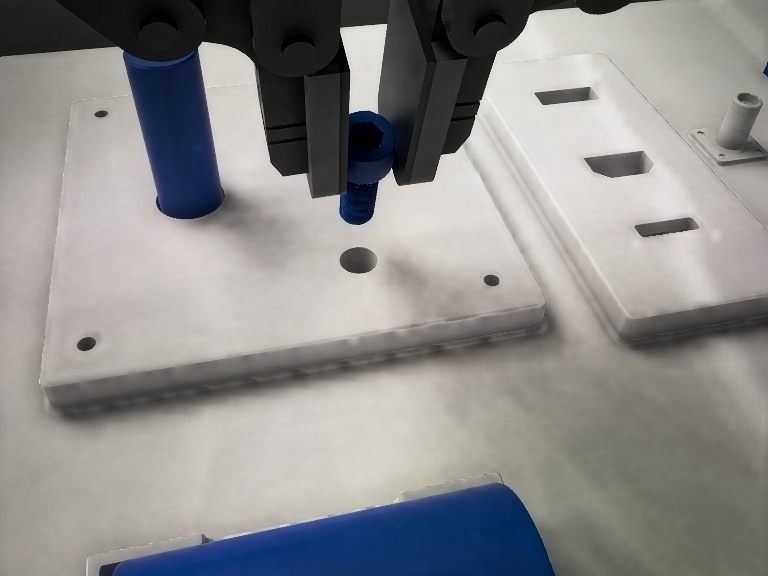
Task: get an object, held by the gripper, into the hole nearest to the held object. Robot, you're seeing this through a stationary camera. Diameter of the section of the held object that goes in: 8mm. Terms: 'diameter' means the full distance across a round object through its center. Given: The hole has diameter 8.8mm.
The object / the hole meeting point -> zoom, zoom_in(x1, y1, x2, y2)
zoom_in(220, 30, 500, 310)
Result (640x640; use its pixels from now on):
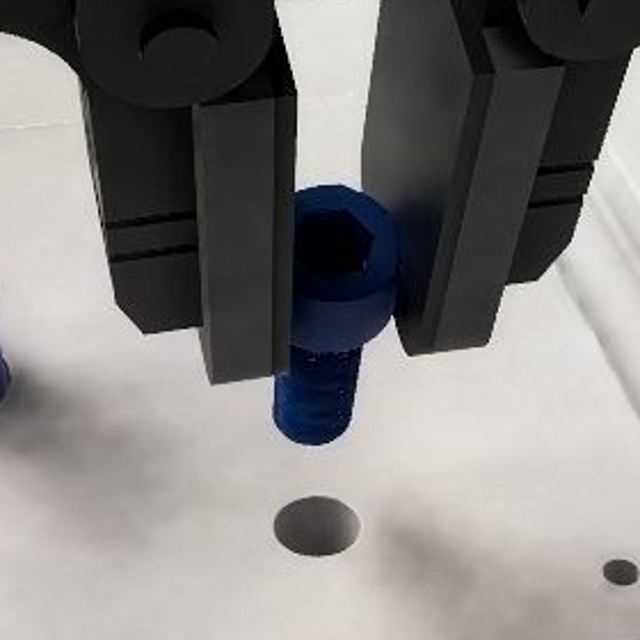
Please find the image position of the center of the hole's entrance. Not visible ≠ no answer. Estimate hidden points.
(317, 525)
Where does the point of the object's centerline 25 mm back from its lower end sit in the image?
(329, 264)
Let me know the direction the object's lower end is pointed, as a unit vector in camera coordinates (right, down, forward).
[-0.10, 0.42, 0.90]
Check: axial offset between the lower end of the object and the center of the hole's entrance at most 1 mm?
no
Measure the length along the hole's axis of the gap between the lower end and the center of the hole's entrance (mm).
11.7 mm
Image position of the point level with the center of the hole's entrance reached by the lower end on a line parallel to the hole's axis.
(312, 497)
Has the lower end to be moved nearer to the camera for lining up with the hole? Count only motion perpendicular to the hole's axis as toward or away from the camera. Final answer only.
yes
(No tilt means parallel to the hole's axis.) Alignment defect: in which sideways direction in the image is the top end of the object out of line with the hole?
Right
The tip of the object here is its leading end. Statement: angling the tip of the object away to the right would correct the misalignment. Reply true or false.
true
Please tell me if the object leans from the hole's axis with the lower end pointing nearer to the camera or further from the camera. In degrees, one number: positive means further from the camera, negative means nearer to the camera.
19
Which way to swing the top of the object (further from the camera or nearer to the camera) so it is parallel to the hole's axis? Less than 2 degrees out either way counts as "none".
further
